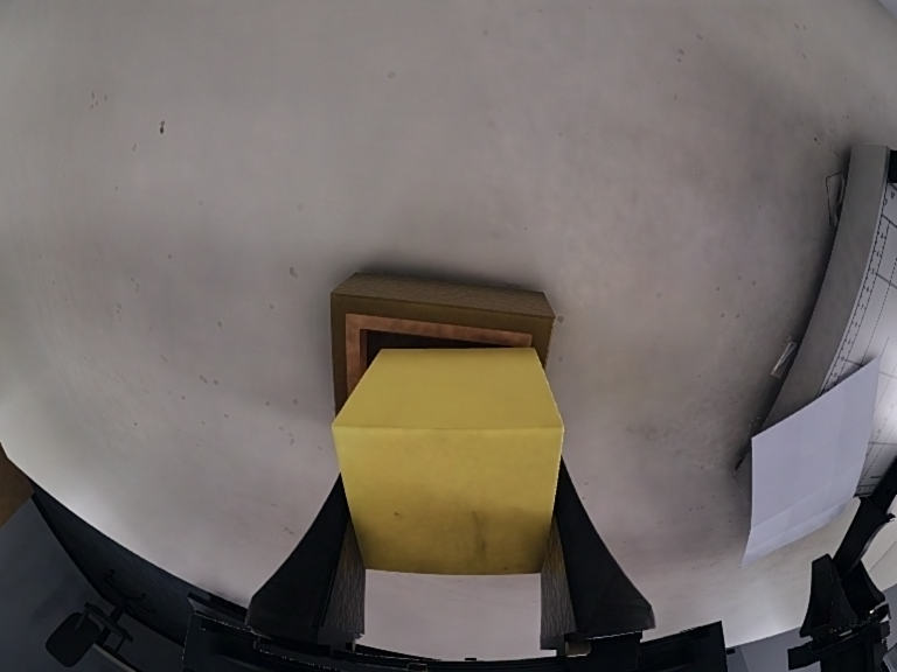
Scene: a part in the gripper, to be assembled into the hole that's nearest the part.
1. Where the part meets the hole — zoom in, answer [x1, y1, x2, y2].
[300, 260, 630, 590]
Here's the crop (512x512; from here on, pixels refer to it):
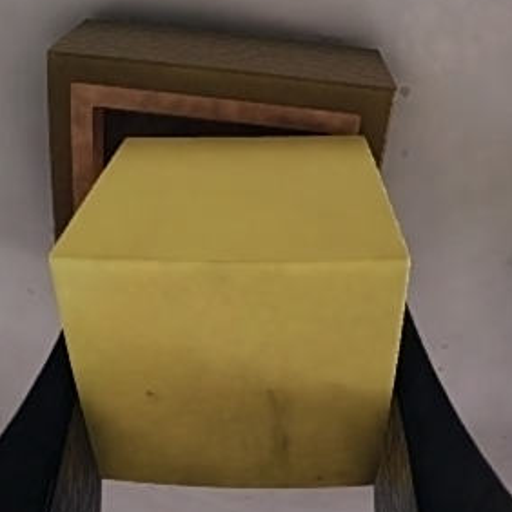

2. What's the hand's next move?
Tilt the part's tail end 4.7 degrees to the far side, pivoting on its leading end. Turn it 7.3 degrees clockwise, as seen from its tail end. Move the part 12.2 mm left and 1.7 mm to the near side. Then guide it straight in.

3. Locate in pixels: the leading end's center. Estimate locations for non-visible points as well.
(246, 241)

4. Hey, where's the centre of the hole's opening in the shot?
(203, 222)

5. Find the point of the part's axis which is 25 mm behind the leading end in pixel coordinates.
(241, 294)

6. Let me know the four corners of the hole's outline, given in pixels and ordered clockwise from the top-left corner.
(92, 105), (334, 133), (299, 318), (96, 291)

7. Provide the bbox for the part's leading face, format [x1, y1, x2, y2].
[124, 134, 365, 328]

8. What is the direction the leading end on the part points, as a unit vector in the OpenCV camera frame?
[0.07, -0.31, 0.95]

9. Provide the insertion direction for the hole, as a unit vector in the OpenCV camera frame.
[0.08, -0.39, 0.92]

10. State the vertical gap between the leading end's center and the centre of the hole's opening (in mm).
3.2

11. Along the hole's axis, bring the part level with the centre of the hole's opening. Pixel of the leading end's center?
(247, 234)

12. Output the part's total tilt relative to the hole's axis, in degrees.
4.7
